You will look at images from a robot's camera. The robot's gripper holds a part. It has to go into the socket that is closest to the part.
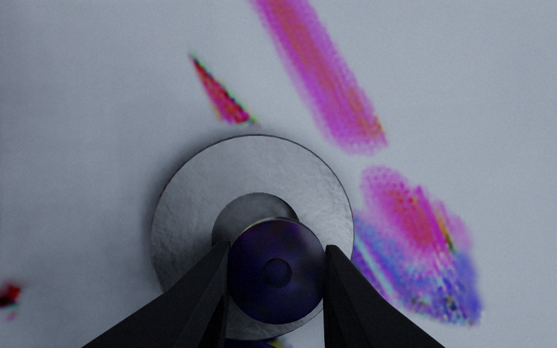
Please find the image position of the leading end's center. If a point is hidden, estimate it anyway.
(277, 263)

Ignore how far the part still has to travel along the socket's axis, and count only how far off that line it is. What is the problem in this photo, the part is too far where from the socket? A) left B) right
B

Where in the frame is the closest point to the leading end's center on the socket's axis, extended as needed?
(262, 243)

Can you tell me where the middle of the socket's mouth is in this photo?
(257, 238)

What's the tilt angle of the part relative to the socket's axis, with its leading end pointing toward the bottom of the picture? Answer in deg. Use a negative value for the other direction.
1

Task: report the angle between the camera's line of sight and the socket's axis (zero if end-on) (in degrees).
14°

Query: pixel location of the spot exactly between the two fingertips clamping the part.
(277, 259)

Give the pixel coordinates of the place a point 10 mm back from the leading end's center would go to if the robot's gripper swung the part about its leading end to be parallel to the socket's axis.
(285, 272)

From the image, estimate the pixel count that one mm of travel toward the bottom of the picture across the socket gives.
3.2

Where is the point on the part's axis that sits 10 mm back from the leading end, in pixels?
(276, 272)

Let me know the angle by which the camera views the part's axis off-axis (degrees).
13°

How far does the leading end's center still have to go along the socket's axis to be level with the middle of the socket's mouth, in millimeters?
Hard to tell when looking along the axis: probably 1 to 15 mm. A side view would settle it.

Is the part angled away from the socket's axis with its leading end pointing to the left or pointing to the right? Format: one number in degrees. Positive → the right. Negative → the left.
14

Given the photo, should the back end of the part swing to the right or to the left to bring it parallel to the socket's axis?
Right

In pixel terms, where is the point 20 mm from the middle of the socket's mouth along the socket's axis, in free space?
(271, 252)

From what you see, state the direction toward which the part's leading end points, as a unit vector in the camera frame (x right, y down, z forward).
[0.02, 0.00, 1.00]

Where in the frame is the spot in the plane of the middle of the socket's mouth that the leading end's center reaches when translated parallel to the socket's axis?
(272, 257)

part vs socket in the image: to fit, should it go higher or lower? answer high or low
high

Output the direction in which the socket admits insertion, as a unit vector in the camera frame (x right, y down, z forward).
[-0.22, -0.02, 0.98]
